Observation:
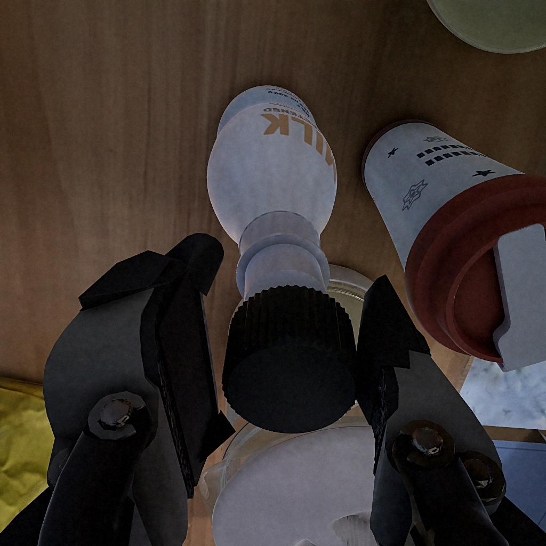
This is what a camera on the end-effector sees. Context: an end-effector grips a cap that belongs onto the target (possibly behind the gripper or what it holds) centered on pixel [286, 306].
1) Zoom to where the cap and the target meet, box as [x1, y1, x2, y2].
[120, 190, 400, 470]
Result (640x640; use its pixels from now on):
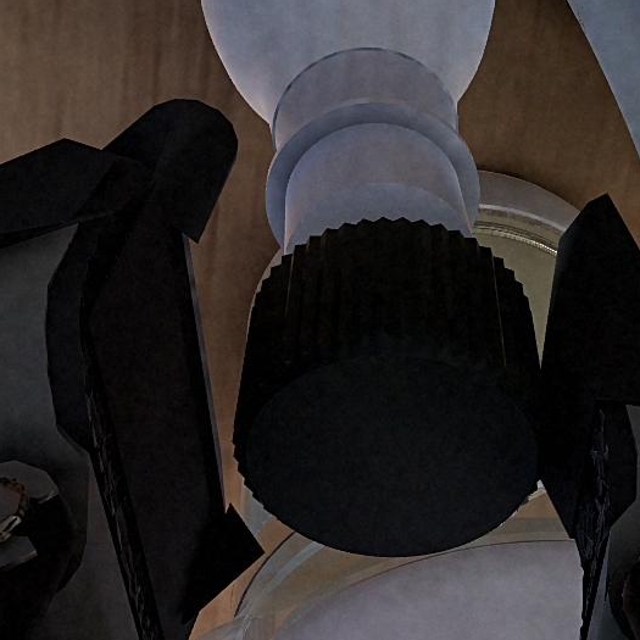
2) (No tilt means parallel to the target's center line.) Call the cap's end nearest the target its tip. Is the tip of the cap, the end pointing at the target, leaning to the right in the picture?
Yes
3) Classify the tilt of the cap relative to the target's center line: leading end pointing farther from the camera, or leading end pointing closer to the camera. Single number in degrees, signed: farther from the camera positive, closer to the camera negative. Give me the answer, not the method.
-4
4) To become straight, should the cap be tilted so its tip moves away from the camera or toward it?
It should be tilted so its tip moves away from the camera.
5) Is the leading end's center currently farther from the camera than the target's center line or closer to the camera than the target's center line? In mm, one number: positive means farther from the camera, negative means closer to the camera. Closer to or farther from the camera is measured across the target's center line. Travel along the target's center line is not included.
-8.0
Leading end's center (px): (391, 330)
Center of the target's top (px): (380, 266)
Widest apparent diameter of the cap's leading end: 281 px
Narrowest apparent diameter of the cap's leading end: 212 px
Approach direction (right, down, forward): [-0.04, -0.49, 0.87]
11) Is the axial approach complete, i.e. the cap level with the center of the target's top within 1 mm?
No
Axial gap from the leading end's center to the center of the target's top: 25.2 mm
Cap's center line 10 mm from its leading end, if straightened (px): (397, 388)
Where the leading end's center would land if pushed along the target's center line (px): (377, 216)
